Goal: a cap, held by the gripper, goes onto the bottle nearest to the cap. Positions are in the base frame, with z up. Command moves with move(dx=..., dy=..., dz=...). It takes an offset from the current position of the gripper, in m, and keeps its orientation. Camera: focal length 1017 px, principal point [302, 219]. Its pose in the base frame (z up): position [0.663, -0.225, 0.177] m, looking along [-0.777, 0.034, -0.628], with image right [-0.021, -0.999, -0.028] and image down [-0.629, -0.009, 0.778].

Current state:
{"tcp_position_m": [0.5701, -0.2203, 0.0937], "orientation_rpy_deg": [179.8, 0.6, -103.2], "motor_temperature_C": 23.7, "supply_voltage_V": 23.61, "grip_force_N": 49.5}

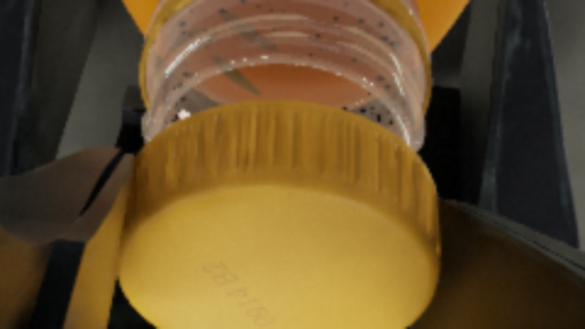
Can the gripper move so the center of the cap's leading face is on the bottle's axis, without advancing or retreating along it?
move(dx=0.0052, dy=-0.0002, dz=0.0000)
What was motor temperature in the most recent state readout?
23.7 C
